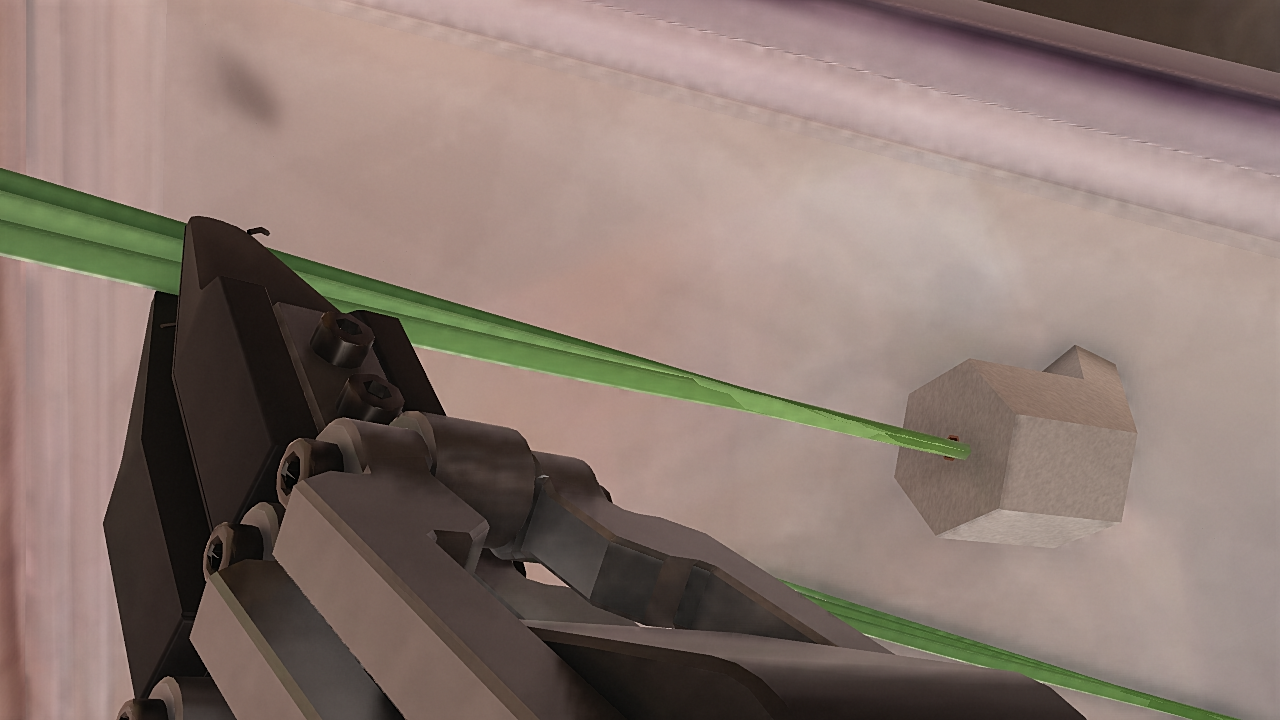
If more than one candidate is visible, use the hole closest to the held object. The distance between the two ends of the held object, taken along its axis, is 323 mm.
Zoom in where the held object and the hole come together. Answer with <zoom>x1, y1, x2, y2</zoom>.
<zoom>880, 400, 1010, 530</zoom>
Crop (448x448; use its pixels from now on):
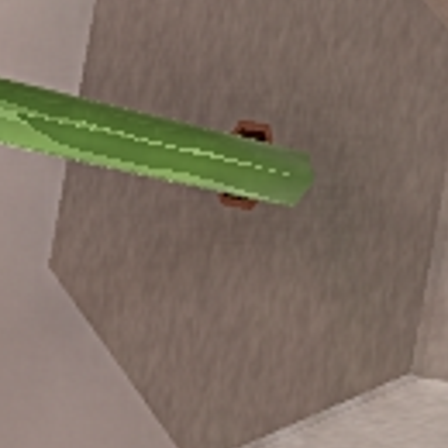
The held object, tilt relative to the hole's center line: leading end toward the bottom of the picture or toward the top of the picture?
down
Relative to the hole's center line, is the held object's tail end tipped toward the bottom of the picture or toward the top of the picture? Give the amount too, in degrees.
4.0° up
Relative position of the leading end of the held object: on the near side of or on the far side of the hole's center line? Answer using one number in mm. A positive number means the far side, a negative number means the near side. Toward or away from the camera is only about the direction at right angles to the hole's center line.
-6.6
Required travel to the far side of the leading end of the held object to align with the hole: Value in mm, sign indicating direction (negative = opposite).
6.6
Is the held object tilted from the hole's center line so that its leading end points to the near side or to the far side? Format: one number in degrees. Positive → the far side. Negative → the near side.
10.4
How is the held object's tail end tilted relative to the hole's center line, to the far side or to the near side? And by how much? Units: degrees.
10.4° to the near side
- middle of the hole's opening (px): (245, 165)
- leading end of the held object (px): (297, 180)
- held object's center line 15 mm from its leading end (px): (143, 141)
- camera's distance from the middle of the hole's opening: 26.4 cm
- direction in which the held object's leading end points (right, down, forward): [0.77, 0.20, 0.61]
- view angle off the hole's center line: 47.6°
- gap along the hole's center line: 1.8 mm
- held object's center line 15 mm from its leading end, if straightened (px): (106, 154)
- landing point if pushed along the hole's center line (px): (319, 183)
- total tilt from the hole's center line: 11.2°
